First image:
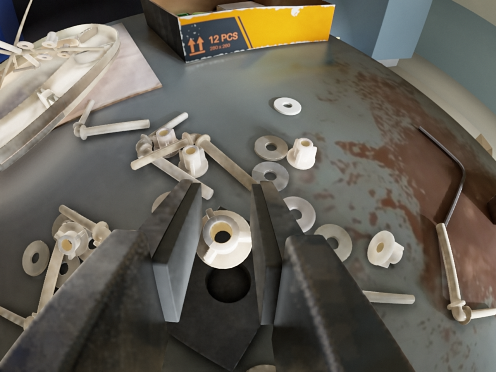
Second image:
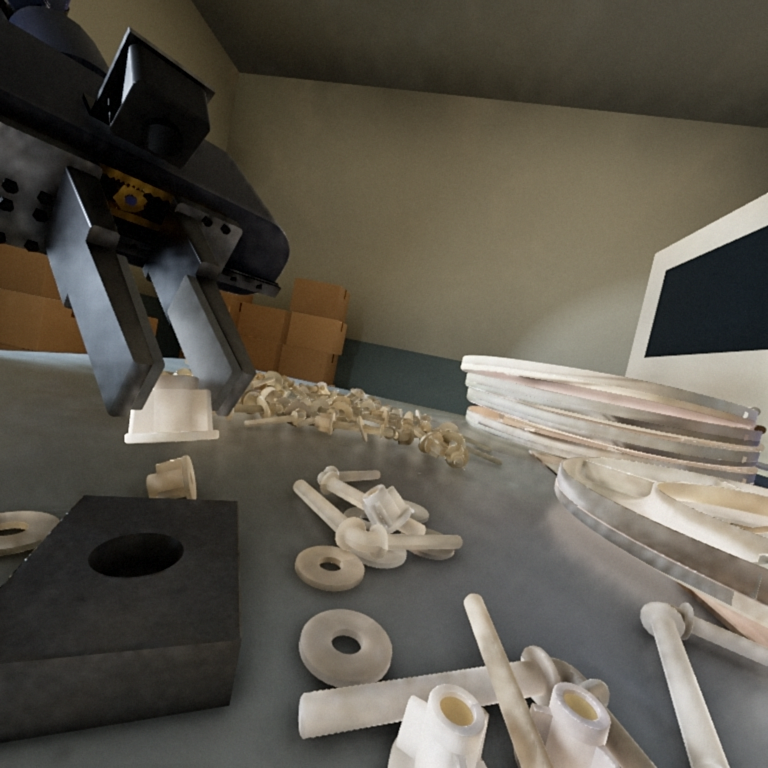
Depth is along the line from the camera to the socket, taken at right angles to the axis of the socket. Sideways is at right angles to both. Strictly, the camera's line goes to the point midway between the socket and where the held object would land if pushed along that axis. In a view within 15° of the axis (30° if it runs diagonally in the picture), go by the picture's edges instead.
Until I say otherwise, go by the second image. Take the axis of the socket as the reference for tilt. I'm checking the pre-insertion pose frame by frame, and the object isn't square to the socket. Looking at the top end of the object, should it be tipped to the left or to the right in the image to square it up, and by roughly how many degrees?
To the right, about 7°
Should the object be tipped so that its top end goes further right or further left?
right
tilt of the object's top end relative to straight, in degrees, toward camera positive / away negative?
-15°
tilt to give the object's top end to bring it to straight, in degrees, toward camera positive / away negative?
+15°
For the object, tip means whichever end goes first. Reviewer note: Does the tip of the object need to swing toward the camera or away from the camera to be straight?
The tip needs to swing 15° away from the camera.
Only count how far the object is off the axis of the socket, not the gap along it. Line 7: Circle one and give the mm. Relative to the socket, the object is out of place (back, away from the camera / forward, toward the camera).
Forward, toward the camera, 6.2 mm
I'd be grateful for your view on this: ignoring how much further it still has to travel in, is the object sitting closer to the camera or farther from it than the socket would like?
closer
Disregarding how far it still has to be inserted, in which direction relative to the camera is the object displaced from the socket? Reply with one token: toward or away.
toward
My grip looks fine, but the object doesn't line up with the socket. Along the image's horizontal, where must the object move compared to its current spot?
To the left of it.
